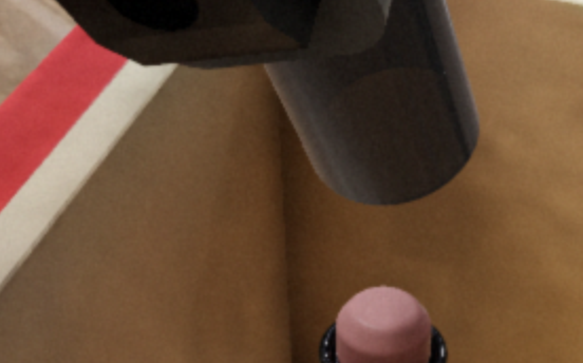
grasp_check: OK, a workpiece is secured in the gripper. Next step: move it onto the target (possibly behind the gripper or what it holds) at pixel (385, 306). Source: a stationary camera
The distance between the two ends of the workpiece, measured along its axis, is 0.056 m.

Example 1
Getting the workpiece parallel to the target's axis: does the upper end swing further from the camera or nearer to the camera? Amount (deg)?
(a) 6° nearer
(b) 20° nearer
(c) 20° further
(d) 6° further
c

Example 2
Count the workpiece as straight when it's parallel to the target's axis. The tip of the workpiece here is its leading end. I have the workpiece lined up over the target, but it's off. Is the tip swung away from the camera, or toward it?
Away from the camera.

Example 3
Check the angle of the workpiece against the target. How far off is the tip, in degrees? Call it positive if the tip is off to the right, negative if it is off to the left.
+15°

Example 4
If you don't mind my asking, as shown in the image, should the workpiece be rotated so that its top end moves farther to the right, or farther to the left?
Its top end should move 15° farther to the right.

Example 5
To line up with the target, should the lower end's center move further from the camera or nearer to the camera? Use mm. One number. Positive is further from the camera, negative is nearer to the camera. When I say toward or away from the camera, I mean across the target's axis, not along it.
-0.5

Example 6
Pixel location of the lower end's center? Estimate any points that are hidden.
(394, 133)

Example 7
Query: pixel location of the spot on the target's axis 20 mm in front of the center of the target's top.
(390, 166)

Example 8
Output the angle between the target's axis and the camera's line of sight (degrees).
50°

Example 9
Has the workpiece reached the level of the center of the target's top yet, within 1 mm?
no

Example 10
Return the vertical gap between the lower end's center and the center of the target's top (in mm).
23.9 mm

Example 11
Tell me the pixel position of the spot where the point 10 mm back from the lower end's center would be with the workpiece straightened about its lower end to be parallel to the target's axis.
(397, 48)

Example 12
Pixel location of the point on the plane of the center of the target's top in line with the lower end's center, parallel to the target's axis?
(387, 303)
